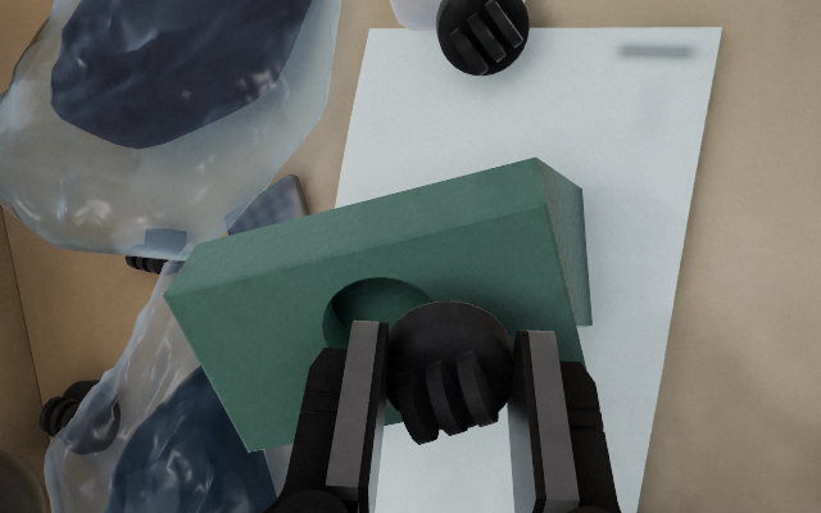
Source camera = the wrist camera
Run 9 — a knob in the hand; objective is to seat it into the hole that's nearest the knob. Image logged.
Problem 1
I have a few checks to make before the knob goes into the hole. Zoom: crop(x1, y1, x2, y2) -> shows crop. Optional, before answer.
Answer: crop(290, 83, 720, 513)
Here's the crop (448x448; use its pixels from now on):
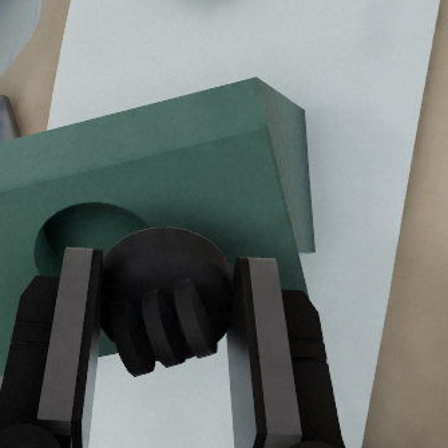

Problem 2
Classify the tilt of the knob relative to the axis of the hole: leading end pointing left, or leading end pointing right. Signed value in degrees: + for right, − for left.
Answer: -1

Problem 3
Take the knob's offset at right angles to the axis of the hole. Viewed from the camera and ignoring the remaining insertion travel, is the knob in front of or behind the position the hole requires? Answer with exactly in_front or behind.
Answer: in_front

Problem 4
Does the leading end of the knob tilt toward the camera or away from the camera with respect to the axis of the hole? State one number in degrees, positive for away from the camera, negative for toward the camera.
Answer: 0

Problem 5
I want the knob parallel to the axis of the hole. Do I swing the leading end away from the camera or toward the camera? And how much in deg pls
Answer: 0 degrees
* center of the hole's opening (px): (97, 257)
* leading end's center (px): (164, 281)
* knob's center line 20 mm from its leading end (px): (164, 350)
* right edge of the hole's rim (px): (161, 263)
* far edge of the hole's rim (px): (94, 308)
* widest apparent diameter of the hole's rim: 128 px
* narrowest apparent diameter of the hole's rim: 105 px
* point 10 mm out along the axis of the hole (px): (93, 285)
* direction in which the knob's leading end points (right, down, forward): [0.05, -0.50, 0.87]
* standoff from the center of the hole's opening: 11.9 mm
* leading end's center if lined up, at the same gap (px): (92, 291)
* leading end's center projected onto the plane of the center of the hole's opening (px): (165, 247)
